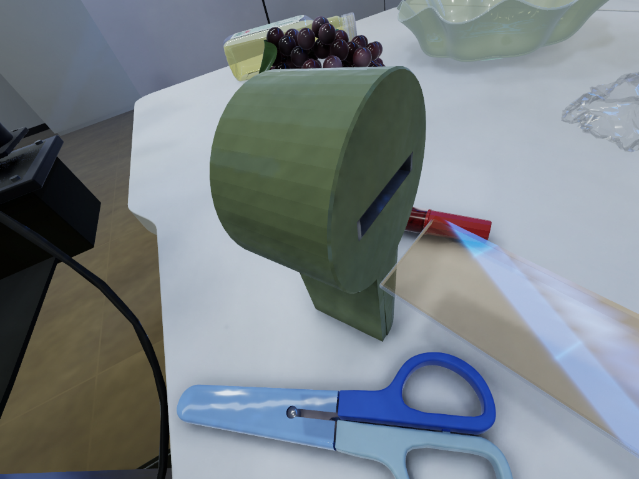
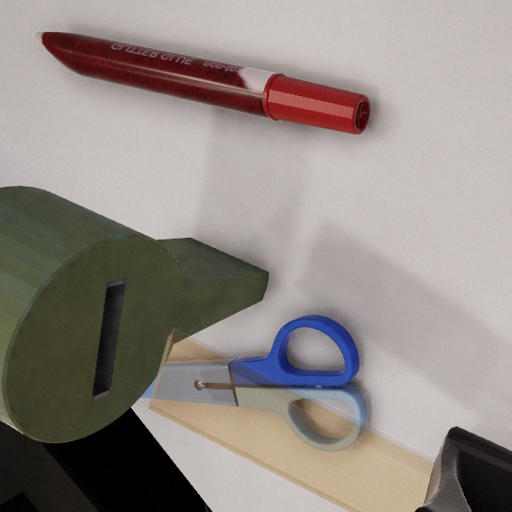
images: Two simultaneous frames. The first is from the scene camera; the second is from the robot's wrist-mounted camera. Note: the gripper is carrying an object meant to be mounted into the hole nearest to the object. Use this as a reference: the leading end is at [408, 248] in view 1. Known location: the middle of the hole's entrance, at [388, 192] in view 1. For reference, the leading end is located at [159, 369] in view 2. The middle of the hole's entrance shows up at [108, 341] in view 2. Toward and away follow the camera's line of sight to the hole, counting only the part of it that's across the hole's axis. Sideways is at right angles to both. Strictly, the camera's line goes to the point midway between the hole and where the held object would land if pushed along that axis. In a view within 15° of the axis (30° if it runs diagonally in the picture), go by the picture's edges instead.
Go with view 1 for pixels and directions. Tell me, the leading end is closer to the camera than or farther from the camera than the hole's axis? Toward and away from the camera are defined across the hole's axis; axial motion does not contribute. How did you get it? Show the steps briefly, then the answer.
View 1: leading end at [408, 248], hole at [388, 192]
View 2: leading end at [159, 369], hole at [108, 341]
Let g be the gap along the axis, d the offset away from view 1's camera, and s the offset downward in view 1
s ≈ 13.4 mm
In view 1 it looks 8.8 mm out along the axis: 0.94 g + 0.33 d - 0.03 s = 8.8
In view 2 it looks 0.3 mm across the axis (down is positive): -0.99 d + 0.12 s = 0.3
Solving: g = 9.3 mm, d = 1.3 mm
Final answer: Farther
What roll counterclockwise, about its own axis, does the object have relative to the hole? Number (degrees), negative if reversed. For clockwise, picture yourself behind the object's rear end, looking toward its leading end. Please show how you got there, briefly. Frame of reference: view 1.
Across its leading end, its midline runs from [379, 285] to [433, 216]
Matched to the hole, that would run from [379, 283] to [433, 219]
So it's rolled about 4° counterclockwise
Final answer: 4
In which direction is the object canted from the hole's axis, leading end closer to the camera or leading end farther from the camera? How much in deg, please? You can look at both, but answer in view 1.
2 degrees closer
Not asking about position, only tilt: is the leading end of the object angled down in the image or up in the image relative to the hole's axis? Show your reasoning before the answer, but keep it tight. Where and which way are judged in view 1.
Leading end at [408, 248]
30 mm back along its center line: [528, 315]
If it were straight, that would be at [543, 288]
The difference has a component of 30.9 px down in the image
At about 4.49 px/mm, that's 30.9 / 4.49 = 6.9 mm
Its rear end leans asin(6.9 / 30) = 13° that way, so its leading end points up in the image
Final answer: Up
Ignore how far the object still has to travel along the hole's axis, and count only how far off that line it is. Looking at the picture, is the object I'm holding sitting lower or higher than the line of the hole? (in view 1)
lower
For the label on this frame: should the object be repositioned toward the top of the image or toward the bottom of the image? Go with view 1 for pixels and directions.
Top
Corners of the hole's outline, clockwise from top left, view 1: [411, 154], [410, 171], [361, 237], [359, 219]
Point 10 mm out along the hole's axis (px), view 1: [425, 199]
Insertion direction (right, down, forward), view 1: [-0.82, -0.28, 0.50]
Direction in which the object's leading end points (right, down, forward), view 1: [-0.76, -0.49, 0.43]
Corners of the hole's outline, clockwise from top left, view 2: [107, 287], [124, 283], [109, 389], [92, 397]
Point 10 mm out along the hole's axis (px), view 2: [137, 356]
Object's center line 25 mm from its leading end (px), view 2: [238, 409]
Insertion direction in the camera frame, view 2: [-0.88, -0.39, 0.26]
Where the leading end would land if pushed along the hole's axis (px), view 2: [134, 355]
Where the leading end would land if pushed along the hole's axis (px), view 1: [377, 238]
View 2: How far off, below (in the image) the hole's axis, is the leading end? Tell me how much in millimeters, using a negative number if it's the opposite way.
0.3
